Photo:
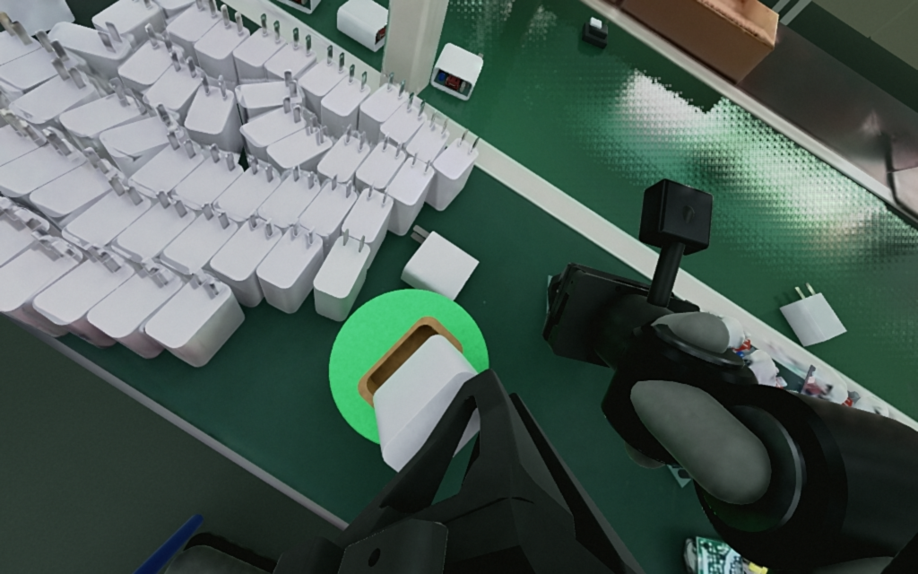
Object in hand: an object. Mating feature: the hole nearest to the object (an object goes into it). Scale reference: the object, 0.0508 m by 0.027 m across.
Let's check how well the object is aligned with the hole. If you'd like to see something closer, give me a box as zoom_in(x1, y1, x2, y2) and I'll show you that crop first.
zoom_in(310, 280, 480, 450)
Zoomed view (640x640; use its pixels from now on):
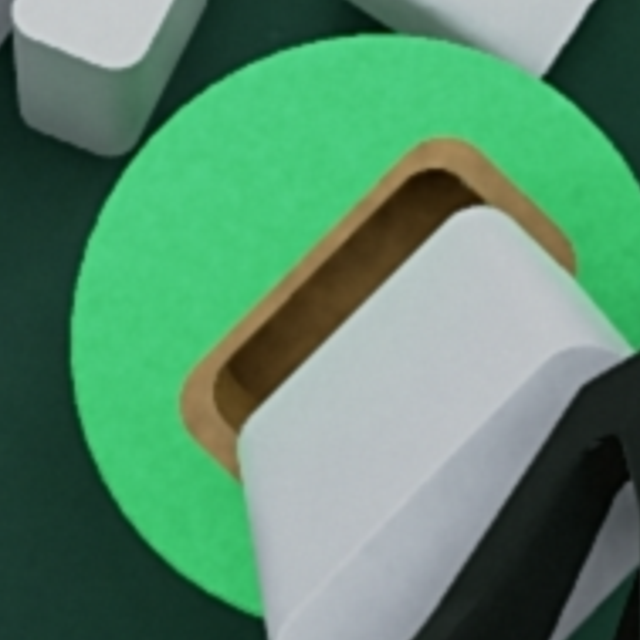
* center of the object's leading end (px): (415, 376)
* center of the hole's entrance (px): (382, 333)
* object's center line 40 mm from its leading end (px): (478, 511)
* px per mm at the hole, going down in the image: 6.2
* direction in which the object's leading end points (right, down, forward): [-0.27, -0.18, 0.94]
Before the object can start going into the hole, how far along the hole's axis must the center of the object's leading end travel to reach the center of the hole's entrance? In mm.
Unclear when looking along the axis: about 11 to 37 mm. A look from the side would help.
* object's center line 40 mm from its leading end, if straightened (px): (437, 443)
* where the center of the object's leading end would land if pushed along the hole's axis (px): (403, 339)
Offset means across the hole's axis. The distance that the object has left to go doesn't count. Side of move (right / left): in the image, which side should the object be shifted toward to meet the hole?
Left
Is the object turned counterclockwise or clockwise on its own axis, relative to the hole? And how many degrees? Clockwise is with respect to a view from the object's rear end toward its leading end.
0 deg
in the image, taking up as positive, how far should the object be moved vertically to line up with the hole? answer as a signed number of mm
+1 mm
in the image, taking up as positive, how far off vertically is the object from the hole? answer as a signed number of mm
-1 mm
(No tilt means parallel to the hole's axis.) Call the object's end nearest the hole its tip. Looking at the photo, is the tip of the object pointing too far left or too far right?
It's pointing too far left.
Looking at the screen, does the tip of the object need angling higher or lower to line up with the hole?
Lower
